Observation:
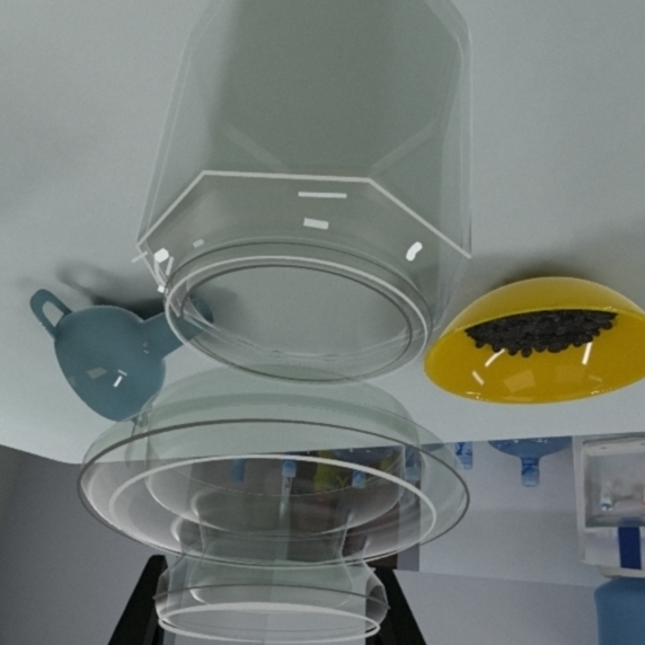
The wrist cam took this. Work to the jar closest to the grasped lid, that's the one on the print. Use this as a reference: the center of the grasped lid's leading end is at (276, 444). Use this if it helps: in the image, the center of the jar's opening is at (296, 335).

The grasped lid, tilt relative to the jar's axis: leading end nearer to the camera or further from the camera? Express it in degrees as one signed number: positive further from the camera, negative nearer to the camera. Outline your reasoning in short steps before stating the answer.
If it were straight, the grasped lid would be seen about 75° from end-on
It's seen about 61° from end-on
Its rear end leans 75 - 61 = 14° nearer to the camera, so its leading end points further from the camera
So: 14
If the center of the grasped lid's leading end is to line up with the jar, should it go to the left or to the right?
right
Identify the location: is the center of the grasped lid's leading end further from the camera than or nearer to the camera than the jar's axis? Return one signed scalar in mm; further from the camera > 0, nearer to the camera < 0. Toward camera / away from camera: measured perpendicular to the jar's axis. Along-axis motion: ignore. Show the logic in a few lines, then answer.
Leading end at (276, 444), jar at (296, 335)
Gap along the axis ≈ 49.6 mm
Pushed straight in, it lands at (296, 290)
Its miss has a component of 45.0 px nearer to the camera
Scale that way ≈ 1.52 px/mm
Offset = 45.0 / 1.52 = 29.6 mm
So: -29.6
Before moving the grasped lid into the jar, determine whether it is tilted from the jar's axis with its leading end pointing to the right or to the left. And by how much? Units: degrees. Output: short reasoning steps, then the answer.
Leading end at (276, 444)
30 mm back along its center line: (272, 549)
If it were straight, that would be at (262, 553)
The difference has a component of 9.0 px to the right
At about 3.89 px/mm, that's 9.0 / 3.89 = 2.3 mm
Its rear end leans asin(2.3 / 30) = 4° that way, so its leading end points to the left
So: left, 4°
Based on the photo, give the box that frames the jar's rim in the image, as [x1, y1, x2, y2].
[184, 267, 409, 380]
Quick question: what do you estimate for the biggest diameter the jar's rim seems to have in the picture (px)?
227 px
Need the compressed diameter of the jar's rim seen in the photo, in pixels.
110 px
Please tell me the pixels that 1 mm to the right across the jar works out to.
2.7
